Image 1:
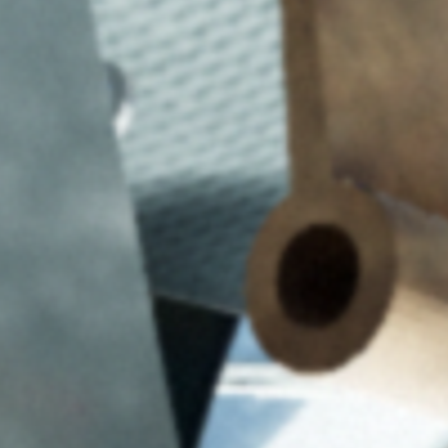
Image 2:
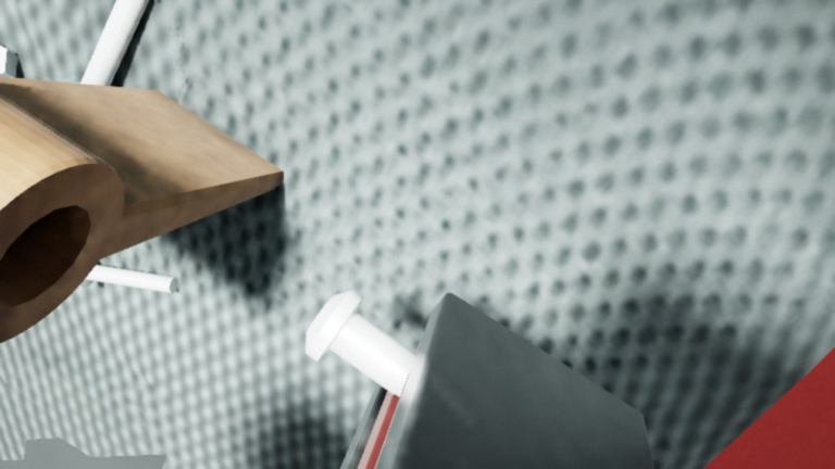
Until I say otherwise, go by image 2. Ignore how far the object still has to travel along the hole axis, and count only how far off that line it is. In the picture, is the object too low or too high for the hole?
It's too high in the picture.

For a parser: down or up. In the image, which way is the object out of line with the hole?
up

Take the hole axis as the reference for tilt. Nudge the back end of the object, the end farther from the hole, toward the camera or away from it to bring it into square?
Toward the camera

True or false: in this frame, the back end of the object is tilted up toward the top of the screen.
False

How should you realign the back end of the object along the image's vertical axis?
Tilt it up

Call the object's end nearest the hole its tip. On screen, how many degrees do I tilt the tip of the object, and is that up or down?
2°, down

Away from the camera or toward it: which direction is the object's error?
Away from the camera.
